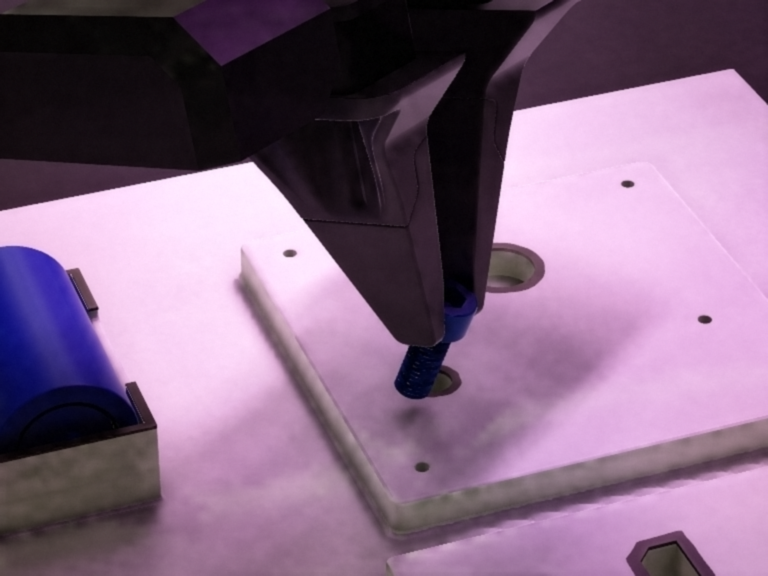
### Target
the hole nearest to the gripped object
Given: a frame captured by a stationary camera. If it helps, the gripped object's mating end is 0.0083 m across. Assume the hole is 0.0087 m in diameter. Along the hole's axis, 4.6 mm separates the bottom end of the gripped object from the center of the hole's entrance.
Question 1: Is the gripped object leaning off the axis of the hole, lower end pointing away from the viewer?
Yes
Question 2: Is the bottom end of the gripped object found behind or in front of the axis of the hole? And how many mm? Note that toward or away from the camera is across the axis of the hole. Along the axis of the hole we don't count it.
In front, 9 mm
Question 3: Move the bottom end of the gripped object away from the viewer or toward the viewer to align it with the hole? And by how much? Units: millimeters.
Away, 9 mm
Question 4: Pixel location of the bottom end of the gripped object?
(411, 387)
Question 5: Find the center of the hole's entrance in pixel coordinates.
(432, 380)
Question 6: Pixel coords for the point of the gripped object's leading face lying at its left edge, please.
(393, 383)
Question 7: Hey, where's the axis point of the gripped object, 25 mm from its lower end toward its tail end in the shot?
(445, 307)
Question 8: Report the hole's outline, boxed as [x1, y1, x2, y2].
[413, 369, 452, 391]
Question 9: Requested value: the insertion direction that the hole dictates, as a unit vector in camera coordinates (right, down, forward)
[0.00, 0.83, 0.56]
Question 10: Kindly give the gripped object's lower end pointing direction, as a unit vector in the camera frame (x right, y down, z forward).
[-0.29, 0.73, 0.62]
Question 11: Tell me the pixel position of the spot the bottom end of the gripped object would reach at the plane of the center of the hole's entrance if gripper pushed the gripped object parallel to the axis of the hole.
(411, 404)
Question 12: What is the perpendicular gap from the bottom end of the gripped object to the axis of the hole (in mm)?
10 mm
